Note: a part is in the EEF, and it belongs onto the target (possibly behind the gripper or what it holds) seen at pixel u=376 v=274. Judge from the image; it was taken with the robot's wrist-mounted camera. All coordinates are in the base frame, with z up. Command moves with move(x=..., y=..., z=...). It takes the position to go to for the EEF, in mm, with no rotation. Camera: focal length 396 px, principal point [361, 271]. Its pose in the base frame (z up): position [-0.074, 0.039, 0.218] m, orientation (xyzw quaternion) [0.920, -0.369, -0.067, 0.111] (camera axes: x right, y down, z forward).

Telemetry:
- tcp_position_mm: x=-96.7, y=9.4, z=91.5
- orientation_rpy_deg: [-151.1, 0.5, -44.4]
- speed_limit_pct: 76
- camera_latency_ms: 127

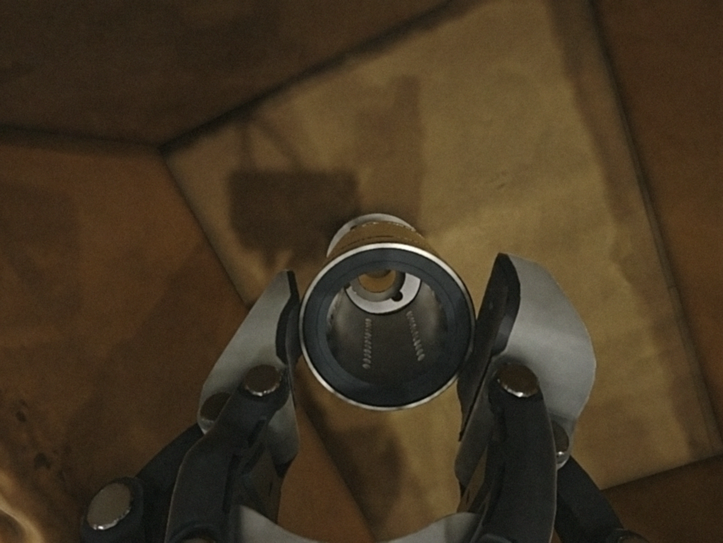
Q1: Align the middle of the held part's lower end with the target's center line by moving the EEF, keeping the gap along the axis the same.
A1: move(x=-99.7, y=9.6, z=91.5)

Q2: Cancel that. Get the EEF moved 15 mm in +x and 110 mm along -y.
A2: move(x=-81.7, y=-100.6, z=91.5)
